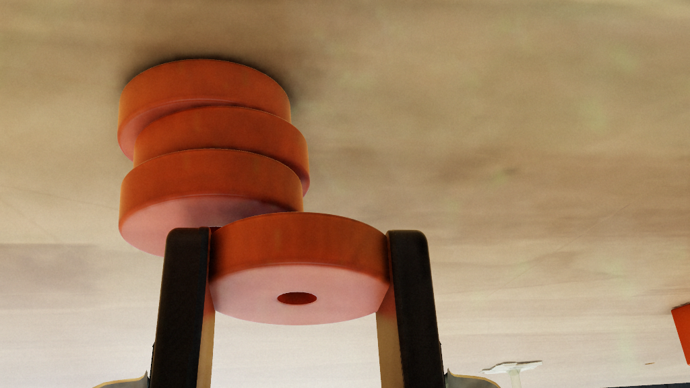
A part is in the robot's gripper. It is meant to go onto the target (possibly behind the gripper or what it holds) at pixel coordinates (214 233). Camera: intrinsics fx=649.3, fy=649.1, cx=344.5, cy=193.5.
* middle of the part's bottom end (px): [298, 249]
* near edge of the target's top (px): [206, 194]
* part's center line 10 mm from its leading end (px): [298, 298]
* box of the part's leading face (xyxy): [203, 208, 392, 281]
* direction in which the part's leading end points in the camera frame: [-0.02, -0.89, 0.46]
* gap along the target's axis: 6 mm
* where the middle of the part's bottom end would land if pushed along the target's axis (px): [297, 221]
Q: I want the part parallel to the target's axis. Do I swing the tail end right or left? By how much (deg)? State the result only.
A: right, 4°
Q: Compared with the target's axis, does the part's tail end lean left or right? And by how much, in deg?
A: left, 4°
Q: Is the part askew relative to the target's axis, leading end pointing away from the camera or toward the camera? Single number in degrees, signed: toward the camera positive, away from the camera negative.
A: -2
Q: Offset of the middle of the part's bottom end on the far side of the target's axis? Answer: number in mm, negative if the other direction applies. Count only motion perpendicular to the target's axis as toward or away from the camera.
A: -5
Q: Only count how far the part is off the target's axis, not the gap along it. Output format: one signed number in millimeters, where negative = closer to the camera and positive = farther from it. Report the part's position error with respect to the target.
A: -5
